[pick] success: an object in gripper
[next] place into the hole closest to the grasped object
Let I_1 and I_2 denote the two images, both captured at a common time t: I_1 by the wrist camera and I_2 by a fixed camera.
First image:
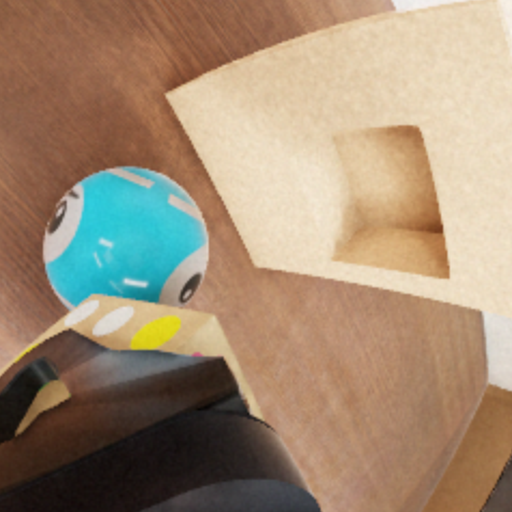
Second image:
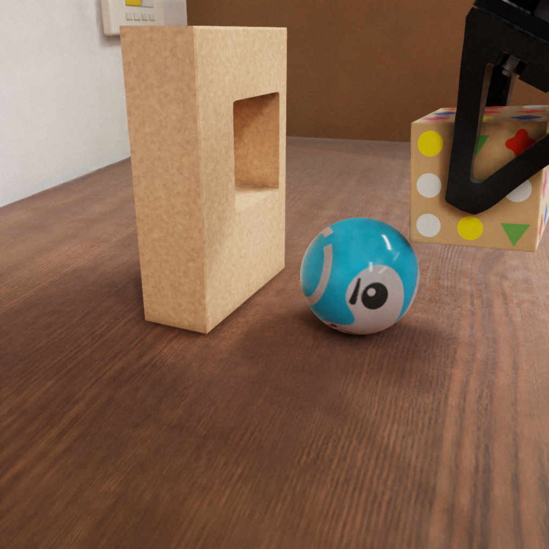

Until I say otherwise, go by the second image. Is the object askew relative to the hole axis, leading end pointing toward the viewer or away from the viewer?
Away
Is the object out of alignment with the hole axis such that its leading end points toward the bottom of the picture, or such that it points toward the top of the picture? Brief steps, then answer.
Leading end at [424, 172]
50 mm back along its center line: [534, 174]
If it were straight, that would be at [533, 182]
The difference has a component of 7.4 px toward the top of the picture
At about 2.23 px/mm, that's 7.4 / 2.23 = 3.3 mm
Its back end leans asin(3.3 / 50) = 4° that way, so its leading end points toward the bottom of the picture
=> Down
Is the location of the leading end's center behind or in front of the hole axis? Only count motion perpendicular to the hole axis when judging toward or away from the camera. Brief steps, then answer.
The second image: leading end at [424, 172], hole at [258, 150]
The first image: leading end at [190, 381], hole at [367, 204]
Let g be the gap along the axis, d the offset away from the second image's camera, and s the offset downward in the second image
s ≈ 3.7 mm
In the second image it looks 82.6 mm out along the axis: 0.91 g + 0.42 d = 82.6
In the first image it looks -0.2 mm across the axis (down is positive): 0.65 d - 0.76 s = -0.2
Solving: g = 88.9 mm, d = 4.0 mm
=> Behind
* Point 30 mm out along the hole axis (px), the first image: [323, 249]
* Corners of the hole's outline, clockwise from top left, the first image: [281, 138], [419, 124], [451, 281], [329, 260]
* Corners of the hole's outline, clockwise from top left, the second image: [232, 101], [279, 91], [278, 189], [235, 214]
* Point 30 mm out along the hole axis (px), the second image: [310, 154]
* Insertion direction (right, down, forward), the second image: [-0.91, -0.16, 0.38]
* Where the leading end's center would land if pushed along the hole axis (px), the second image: [260, 157]
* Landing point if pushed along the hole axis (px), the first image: [360, 211]
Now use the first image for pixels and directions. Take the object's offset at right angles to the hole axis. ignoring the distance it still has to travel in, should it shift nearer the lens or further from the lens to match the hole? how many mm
nearer the lens, 5.4 mm
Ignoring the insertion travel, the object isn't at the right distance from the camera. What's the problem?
It's too far from the camera.
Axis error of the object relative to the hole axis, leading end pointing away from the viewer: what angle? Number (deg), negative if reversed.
6
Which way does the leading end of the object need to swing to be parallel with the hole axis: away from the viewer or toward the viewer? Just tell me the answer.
Toward
